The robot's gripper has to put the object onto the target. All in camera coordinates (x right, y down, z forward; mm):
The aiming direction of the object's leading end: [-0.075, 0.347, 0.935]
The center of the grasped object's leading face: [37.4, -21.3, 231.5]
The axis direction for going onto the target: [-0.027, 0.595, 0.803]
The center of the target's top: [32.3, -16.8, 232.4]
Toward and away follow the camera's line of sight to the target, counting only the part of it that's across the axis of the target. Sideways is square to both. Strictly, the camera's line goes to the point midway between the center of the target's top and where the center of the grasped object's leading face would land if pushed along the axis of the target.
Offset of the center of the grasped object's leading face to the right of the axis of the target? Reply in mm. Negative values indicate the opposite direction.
4.1
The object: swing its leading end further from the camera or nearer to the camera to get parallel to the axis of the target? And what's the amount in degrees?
nearer, 14.9°
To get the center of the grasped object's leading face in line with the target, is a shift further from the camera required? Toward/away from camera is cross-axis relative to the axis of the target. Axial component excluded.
no
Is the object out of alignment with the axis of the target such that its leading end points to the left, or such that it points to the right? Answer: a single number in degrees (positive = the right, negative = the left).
-6.7
